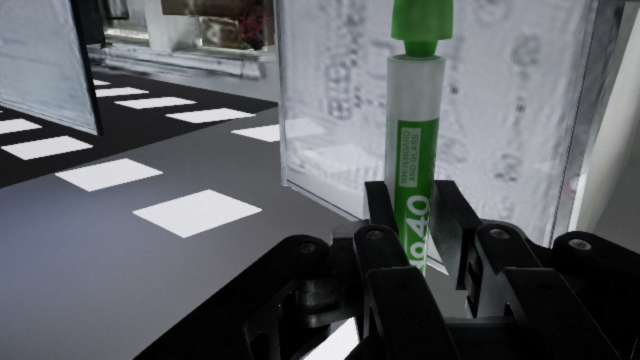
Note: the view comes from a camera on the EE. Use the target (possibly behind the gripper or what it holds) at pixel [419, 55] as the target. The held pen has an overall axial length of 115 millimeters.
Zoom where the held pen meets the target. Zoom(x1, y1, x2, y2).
zoom(350, 50, 470, 170)
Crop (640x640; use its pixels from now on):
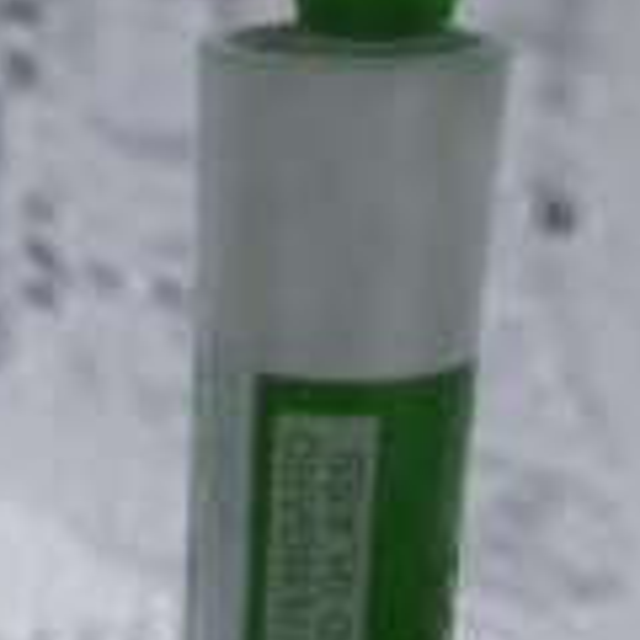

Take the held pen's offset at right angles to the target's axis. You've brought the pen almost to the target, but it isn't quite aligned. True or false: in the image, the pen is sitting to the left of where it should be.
True

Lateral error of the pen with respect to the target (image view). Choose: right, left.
Left
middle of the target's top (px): (372, 31)
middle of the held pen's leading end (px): (353, 38)
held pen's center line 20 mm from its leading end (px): (332, 368)
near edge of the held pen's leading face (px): (351, 63)
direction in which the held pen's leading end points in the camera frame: [-0.02, -0.92, -0.39]

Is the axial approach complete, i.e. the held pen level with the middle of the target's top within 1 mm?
yes
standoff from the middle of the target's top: 0.4 mm
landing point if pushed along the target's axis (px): (354, 31)
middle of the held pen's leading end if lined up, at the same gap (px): (372, 38)
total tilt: 0°
